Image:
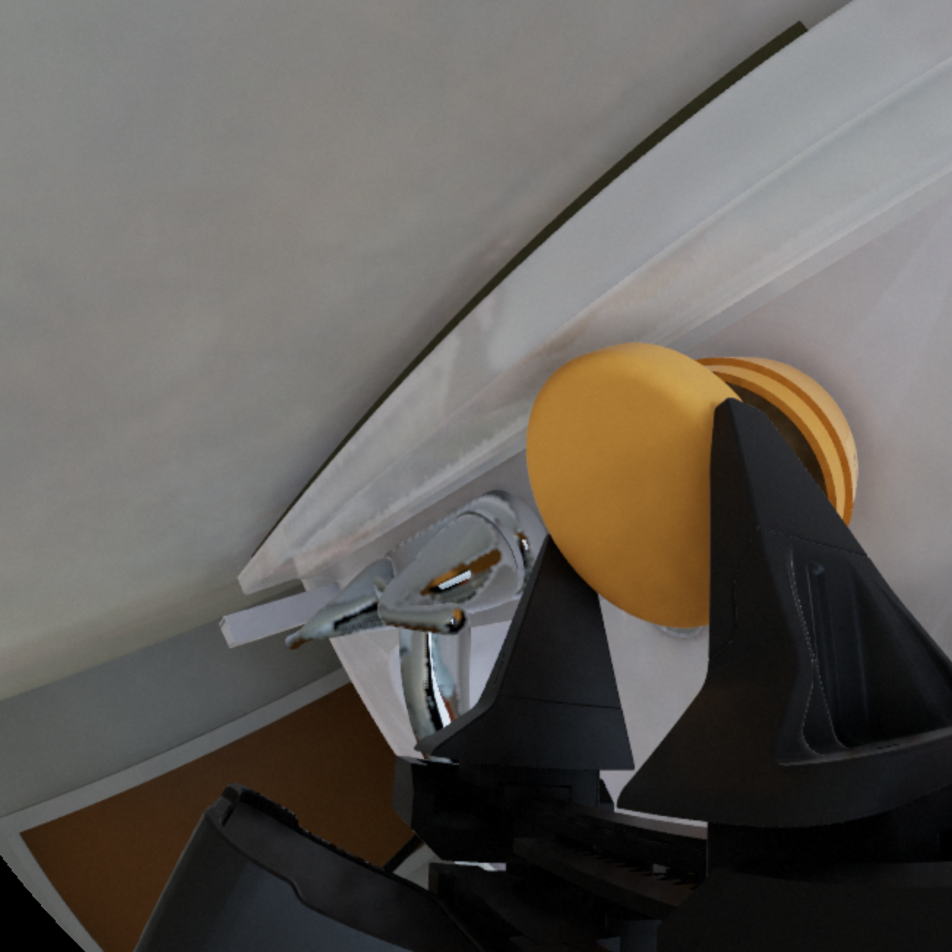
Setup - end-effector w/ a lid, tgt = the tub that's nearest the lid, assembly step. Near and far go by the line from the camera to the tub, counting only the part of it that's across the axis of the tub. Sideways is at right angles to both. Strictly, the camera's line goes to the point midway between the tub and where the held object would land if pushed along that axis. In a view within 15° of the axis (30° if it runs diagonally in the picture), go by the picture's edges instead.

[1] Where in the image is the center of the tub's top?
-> (706, 501)
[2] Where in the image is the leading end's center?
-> (654, 485)
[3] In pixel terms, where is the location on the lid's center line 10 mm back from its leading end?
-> (628, 501)
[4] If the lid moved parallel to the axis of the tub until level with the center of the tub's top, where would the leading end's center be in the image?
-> (665, 477)
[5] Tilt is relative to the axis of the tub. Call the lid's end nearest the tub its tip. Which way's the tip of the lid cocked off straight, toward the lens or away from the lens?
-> Toward
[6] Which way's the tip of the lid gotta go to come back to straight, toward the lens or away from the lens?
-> Away
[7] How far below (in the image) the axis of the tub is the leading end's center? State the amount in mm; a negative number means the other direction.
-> -11
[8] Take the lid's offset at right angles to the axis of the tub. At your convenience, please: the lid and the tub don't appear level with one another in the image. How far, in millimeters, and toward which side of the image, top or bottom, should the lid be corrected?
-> Toward the bottom, 11 mm
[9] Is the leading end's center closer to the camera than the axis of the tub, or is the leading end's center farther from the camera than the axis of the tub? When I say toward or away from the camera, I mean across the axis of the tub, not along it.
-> Farther
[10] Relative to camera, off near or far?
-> Far
